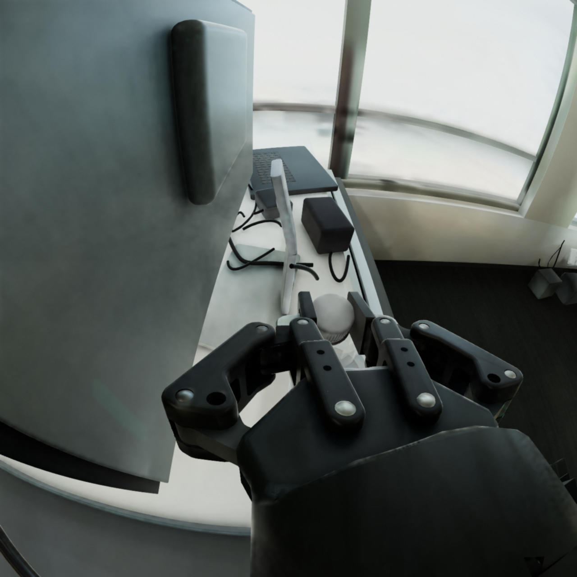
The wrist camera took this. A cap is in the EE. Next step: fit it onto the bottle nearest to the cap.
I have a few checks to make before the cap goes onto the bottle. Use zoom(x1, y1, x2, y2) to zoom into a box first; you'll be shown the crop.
zoom(270, 280, 390, 400)
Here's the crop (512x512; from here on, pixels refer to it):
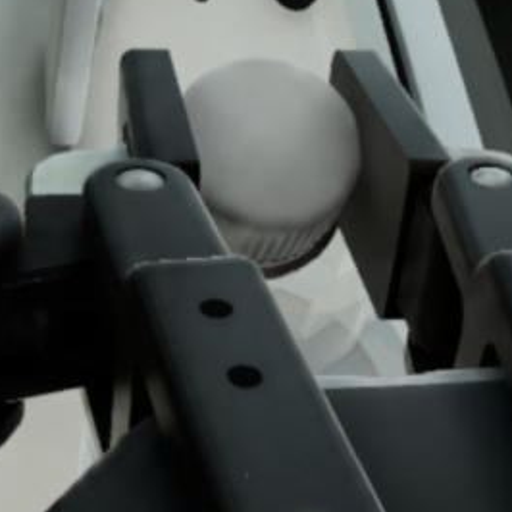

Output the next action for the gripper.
Tilt the cap's back end 4 degrees left and 10 degrees to the far side, pivoting on its lower end. Move the cap 0.0095 m right and 0.0074 m to the far side. Then guide it straight on.

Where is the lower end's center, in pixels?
[247, 191]

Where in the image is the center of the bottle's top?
[299, 240]

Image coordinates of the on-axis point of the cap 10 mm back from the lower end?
[260, 159]

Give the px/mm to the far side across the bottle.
5.2

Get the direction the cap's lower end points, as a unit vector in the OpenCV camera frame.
[-0.05, 0.54, 0.84]

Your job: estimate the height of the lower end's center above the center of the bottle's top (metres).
0.0185 m

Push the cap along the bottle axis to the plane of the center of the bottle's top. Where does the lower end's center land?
[228, 261]

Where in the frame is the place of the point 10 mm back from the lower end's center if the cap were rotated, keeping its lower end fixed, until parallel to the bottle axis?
[258, 148]
